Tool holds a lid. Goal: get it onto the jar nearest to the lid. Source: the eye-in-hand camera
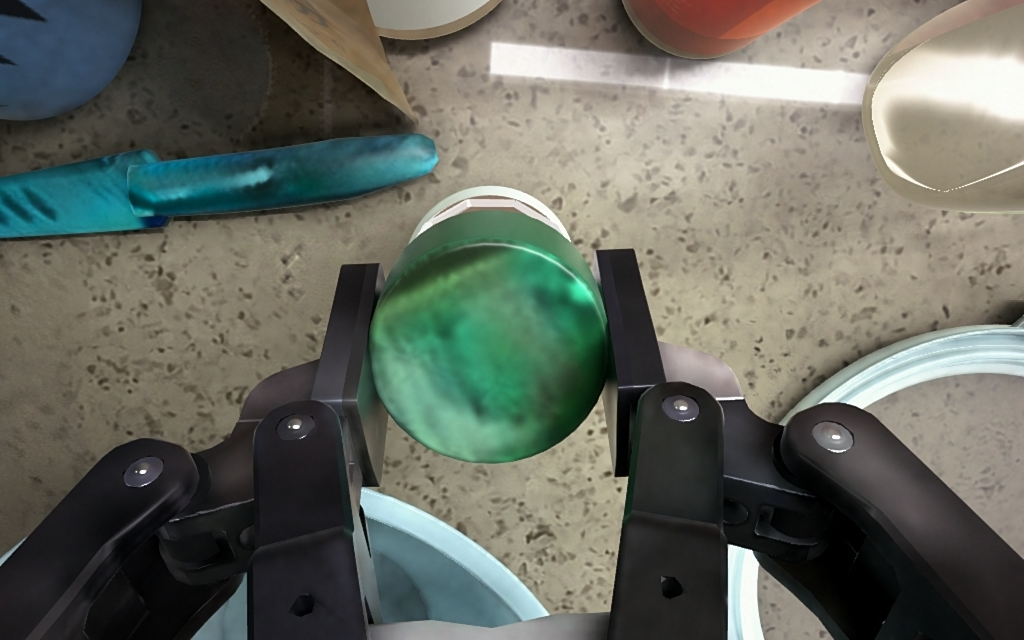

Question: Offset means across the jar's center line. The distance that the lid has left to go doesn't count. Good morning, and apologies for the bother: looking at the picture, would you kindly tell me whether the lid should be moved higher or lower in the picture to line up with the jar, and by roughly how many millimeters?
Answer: Higher, by 4.7 mm
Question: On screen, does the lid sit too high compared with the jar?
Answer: No
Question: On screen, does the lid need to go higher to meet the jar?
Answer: Yes
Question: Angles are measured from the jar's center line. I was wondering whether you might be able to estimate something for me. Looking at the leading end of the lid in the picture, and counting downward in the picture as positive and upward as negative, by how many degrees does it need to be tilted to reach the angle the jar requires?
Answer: +14°
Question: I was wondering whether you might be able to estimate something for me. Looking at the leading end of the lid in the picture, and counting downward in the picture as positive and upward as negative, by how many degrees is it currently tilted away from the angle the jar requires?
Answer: -14°
